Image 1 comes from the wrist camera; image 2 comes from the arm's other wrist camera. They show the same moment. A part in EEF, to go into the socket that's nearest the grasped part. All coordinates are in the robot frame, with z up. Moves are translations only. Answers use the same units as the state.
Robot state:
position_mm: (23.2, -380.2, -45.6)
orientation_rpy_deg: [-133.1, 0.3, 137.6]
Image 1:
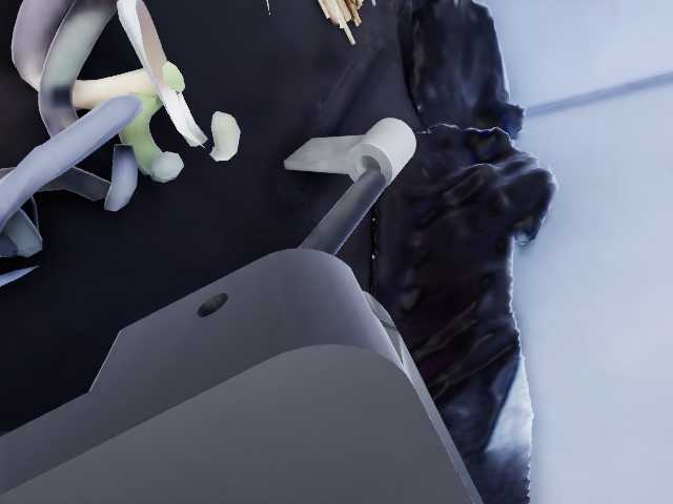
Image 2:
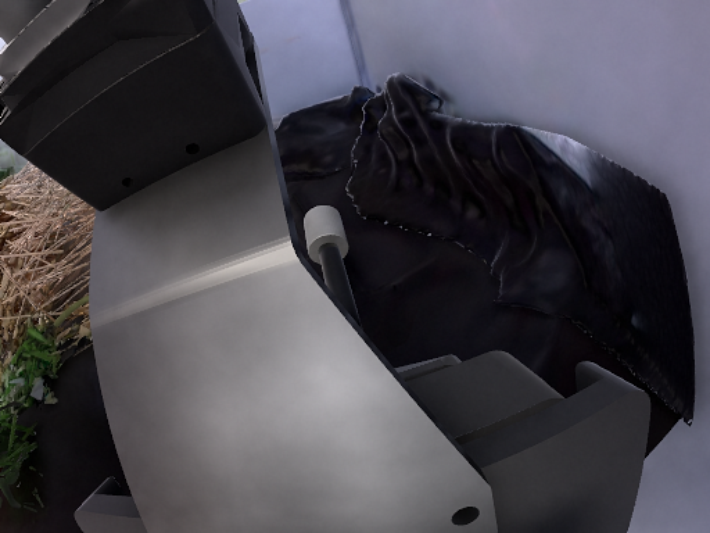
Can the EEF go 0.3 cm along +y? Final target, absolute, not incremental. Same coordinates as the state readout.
(23.2, -377.2, -45.6)

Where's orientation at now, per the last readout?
[-133.1, 0.3, 137.6]
